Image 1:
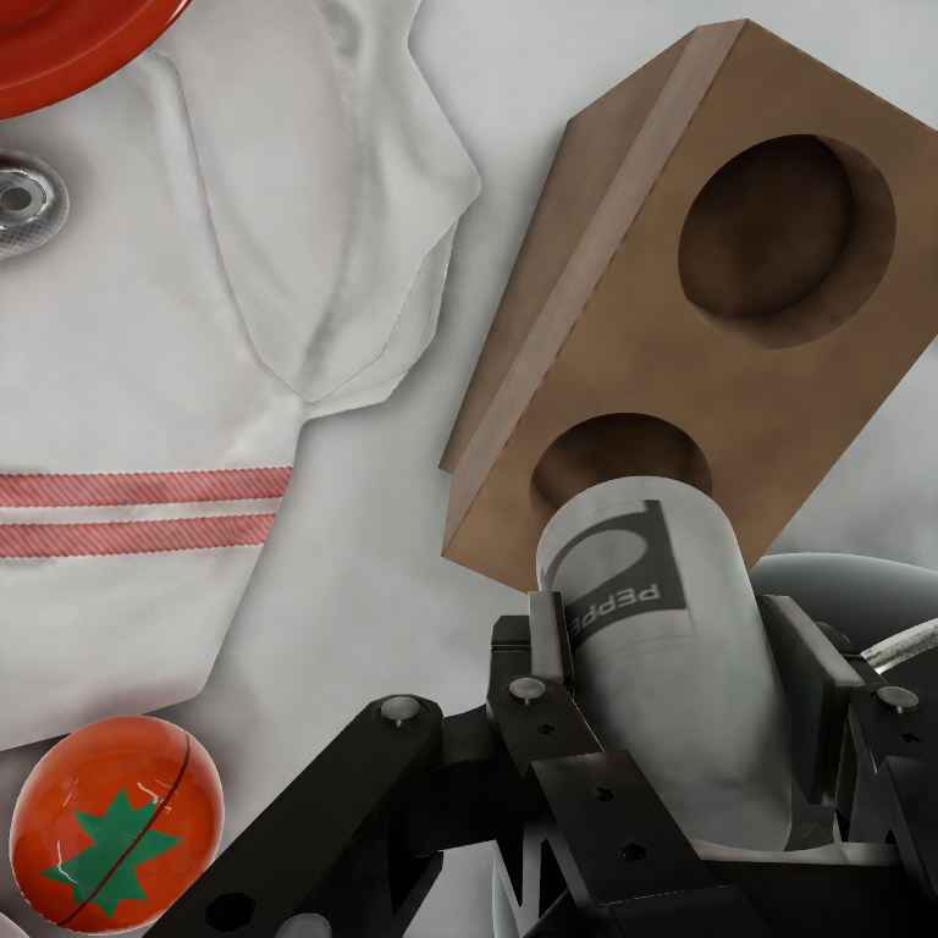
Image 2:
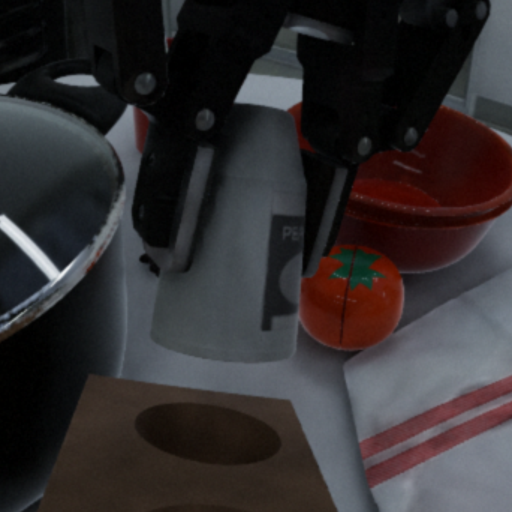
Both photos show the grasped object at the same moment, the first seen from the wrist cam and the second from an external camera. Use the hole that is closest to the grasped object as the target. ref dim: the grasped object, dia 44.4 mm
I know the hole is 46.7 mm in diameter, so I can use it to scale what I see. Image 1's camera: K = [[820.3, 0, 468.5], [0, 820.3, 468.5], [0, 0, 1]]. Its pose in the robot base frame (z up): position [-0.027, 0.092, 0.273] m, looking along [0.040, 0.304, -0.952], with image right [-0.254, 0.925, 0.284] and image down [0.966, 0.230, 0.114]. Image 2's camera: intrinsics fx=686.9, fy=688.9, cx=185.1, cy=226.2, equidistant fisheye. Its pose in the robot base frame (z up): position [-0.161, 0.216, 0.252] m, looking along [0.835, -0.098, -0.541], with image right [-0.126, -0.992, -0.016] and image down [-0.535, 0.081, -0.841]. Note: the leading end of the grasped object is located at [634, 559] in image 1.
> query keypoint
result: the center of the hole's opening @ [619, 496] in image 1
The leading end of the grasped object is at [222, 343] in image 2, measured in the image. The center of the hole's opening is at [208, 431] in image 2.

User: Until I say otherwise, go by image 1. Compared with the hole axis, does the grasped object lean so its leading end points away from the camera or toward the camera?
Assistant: toward
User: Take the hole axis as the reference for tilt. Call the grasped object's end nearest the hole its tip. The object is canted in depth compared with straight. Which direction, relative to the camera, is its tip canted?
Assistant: Toward the camera
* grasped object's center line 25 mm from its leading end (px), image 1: [652, 635]
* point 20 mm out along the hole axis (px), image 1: [629, 537]
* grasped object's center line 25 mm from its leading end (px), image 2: [232, 261]
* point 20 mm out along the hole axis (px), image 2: [218, 372]
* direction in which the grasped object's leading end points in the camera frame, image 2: [-0.10, 0.99, 0.07]
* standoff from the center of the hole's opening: 29.4 mm
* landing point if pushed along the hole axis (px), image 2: [208, 431]
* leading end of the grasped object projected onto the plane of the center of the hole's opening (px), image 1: [619, 497]
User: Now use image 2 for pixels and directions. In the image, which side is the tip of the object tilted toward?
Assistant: Right
